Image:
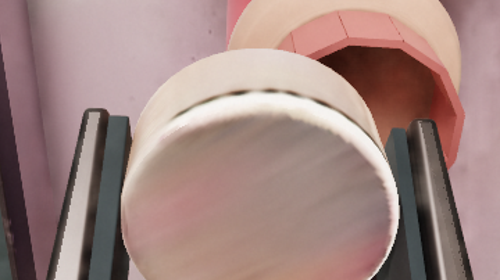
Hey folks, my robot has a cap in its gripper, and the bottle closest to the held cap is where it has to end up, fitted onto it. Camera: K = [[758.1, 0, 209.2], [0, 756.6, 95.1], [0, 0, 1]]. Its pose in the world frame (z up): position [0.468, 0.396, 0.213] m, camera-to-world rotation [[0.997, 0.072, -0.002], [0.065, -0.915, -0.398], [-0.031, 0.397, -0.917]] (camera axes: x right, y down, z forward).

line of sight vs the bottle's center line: 28 deg
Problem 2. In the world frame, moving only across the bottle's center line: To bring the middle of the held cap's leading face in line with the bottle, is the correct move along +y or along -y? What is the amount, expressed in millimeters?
2.9 mm +y
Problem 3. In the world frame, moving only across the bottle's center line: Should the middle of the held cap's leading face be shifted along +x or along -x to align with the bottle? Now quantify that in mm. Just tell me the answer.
18.6 mm +x
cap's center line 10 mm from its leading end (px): (256, 191)
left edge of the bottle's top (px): (262, 150)
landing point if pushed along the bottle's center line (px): (253, 139)
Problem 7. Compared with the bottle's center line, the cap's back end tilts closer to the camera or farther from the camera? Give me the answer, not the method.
farther
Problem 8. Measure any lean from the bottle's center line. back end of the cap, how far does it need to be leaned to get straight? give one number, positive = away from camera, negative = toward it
-5°
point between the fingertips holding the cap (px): (255, 153)
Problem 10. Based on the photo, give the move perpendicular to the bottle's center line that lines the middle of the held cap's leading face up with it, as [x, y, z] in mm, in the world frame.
[18.6, 2.9, 0.0]
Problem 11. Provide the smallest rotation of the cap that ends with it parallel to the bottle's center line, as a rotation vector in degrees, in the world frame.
[-5, -1, 0]
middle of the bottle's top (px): (362, 132)
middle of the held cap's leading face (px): (254, 155)
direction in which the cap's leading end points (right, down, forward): [0.02, -0.48, 0.88]
